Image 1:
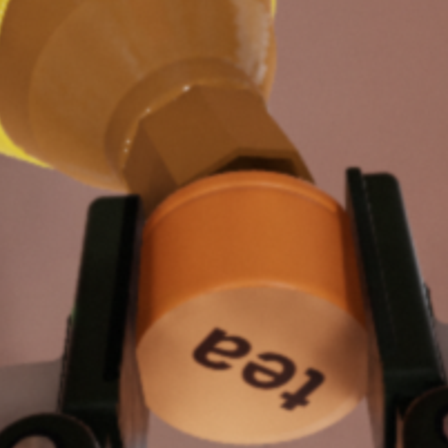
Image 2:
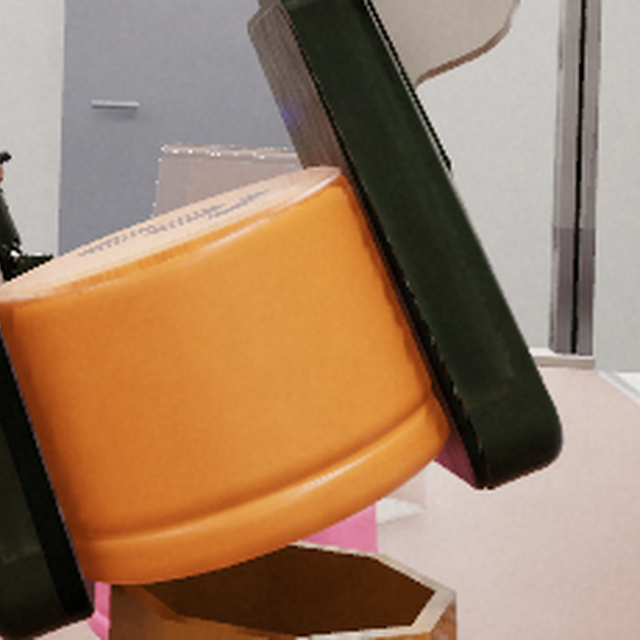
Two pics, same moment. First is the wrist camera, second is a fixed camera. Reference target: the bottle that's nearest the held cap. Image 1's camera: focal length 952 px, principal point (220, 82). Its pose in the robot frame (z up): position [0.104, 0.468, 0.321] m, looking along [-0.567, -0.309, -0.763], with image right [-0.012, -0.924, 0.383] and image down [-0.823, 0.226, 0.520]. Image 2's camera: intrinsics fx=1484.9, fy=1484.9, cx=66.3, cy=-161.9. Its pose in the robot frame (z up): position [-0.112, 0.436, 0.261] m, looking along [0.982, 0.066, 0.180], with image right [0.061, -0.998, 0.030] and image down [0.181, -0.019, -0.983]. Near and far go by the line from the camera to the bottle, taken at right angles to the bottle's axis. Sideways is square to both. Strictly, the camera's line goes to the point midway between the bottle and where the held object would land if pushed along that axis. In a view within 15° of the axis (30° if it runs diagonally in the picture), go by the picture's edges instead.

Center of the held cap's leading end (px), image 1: (247, 250)
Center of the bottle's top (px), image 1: (240, 216)
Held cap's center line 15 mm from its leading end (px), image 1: (252, 334)
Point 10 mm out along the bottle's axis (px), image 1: (269, 261)
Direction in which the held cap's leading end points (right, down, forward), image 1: [-0.01, -0.57, 0.82]
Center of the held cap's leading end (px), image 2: (260, 494)
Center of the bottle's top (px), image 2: (283, 584)
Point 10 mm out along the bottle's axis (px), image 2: (283, 444)
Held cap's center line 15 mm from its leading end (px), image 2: (190, 301)
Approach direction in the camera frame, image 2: [-0.03, 0.98, -0.18]
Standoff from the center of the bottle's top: 6.4 mm
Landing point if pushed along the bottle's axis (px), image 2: (260, 585)
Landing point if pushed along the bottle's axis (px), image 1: (230, 222)

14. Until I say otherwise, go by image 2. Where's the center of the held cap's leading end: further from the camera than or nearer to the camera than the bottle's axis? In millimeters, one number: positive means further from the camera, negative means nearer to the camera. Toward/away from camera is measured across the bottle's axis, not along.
-0.6

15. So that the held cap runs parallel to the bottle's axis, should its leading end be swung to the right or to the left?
Left

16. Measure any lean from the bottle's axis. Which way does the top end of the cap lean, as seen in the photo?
Left
